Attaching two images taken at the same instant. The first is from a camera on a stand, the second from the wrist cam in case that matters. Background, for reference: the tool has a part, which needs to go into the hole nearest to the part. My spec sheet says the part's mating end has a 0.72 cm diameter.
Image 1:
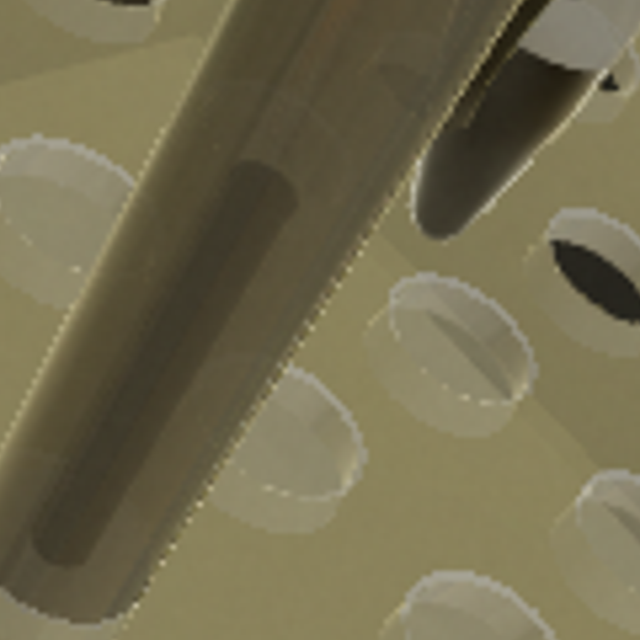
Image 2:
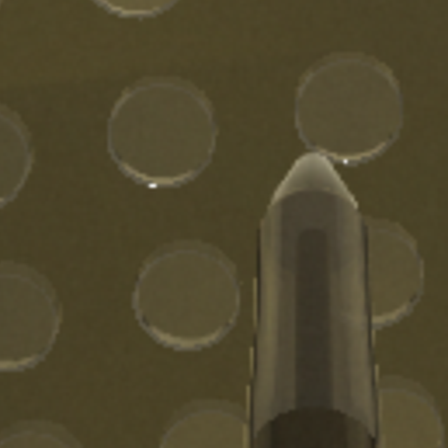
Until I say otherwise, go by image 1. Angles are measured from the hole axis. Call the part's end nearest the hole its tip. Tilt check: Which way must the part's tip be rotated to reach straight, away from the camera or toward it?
The tip must be rotated 3° away from the camera.
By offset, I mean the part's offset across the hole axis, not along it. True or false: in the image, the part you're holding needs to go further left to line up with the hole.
True
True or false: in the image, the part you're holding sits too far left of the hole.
False
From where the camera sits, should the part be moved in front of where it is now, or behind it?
in front
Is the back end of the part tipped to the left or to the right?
left
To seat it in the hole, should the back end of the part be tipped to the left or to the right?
right
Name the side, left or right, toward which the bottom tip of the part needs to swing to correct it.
left
